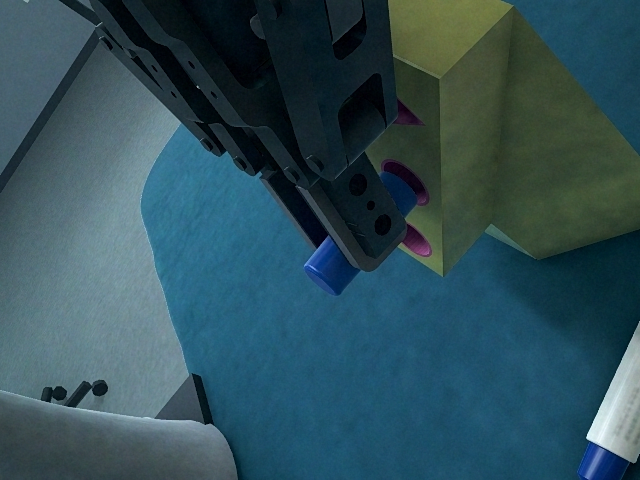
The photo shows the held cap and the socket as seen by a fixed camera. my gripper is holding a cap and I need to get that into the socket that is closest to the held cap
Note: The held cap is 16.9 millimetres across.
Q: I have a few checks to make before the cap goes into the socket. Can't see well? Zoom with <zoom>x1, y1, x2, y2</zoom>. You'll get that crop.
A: <zoom>240, 100, 460, 320</zoom>
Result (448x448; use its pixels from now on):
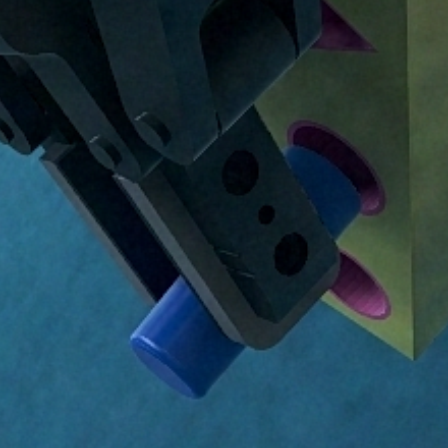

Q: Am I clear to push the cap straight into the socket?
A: No. Tilt the cap's tail end 4° left and 3° towards the camera, pivoting on its leading end. Then push it straight in.
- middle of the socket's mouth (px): (335, 168)
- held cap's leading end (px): (321, 179)
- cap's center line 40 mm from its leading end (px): (174, 358)
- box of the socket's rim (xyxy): [292, 126, 379, 210]
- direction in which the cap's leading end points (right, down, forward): [0.63, -0.74, 0.24]
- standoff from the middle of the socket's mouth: 3.3 mm
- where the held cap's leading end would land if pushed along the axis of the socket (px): (334, 167)
